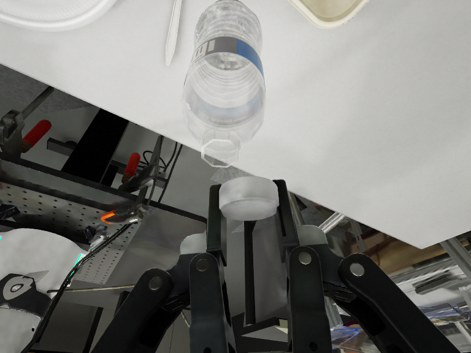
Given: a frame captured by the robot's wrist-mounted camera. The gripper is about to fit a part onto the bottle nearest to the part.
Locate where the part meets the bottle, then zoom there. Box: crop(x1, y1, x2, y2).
crop(170, 110, 310, 250)
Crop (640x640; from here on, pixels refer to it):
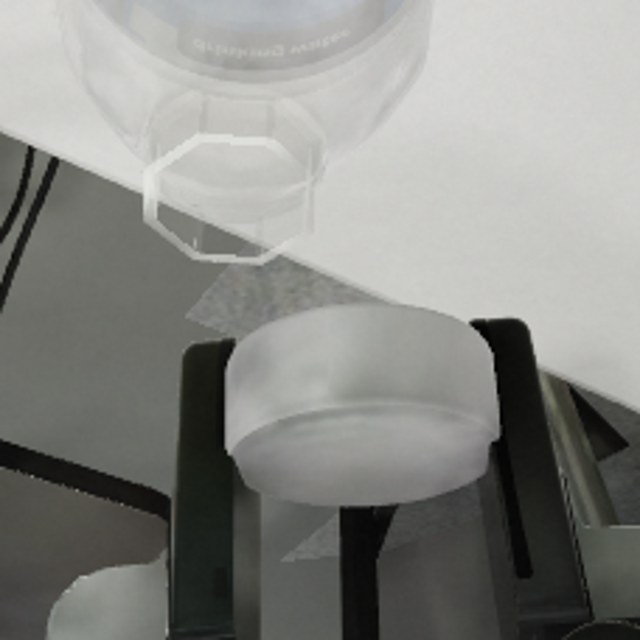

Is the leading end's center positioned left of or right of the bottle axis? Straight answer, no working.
Right

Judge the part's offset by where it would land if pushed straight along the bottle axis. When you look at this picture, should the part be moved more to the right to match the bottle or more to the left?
left

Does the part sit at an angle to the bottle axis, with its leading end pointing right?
No

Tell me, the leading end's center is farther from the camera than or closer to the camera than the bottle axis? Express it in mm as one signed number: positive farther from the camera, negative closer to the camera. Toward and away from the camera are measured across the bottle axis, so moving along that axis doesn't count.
-3.0

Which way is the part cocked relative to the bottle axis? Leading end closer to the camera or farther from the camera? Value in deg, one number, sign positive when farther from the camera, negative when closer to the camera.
-12

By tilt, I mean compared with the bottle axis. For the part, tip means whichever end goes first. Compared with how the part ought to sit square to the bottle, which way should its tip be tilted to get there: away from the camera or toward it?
Away from the camera

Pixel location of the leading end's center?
[358, 363]

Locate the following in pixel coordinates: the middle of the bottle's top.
[233, 202]

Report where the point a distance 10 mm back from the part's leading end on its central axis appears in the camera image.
[363, 446]

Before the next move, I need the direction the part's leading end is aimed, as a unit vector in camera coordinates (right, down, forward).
[-0.03, -0.87, 0.49]

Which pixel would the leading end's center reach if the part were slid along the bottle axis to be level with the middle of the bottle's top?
[353, 187]
